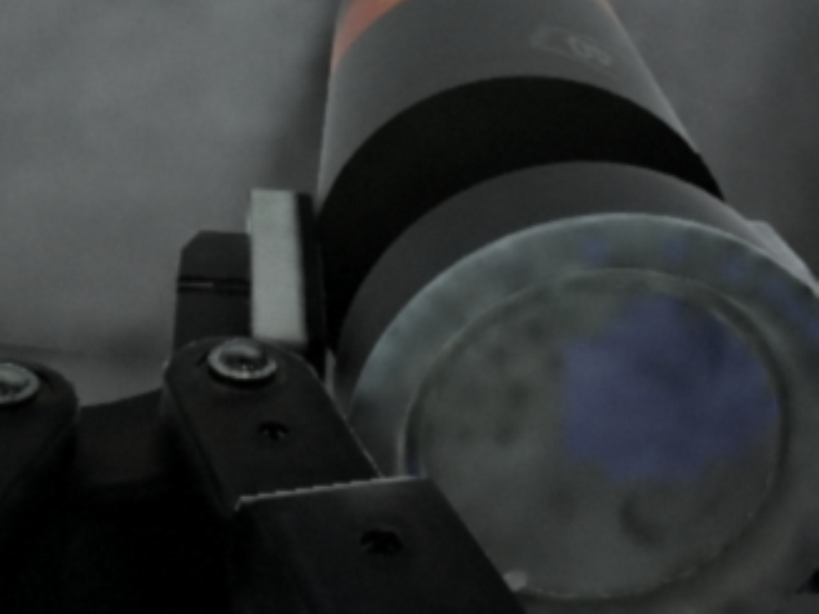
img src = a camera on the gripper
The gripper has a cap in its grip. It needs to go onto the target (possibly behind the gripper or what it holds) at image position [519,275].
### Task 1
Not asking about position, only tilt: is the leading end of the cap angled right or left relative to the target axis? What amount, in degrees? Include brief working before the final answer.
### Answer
Leading end at (569,383)
10 mm back along its center line: (596,442)
If it were straight, that would be at (583,444)
The difference has a component of 12.9 px right
At about 12.9 px/mm, that's 12.9 / 12.9 = 1.0 mm
Its tail end leans asin(1.0 / 10) = 6° that way, so its leading end points left
Answer: 6 degrees left
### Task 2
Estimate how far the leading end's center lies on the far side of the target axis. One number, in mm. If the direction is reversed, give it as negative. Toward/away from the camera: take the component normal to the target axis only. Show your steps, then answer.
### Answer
Leading end at (569,383), target at (519,275)
Gap along the axis ≈ 17.5 mm
Pushed straight on, it lands at (548,295)
Its miss has a component of 25.2 px farther from the camera
Scale that way ≈ 9.47 px/mm
Offset = 25.2 / 9.47 = 2.7 mm
Answer: +2.7
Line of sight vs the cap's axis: 30 degrees
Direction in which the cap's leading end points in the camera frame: [0.03, -0.31, 0.95]
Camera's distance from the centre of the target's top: 15.0 cm
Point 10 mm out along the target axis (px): (528,321)
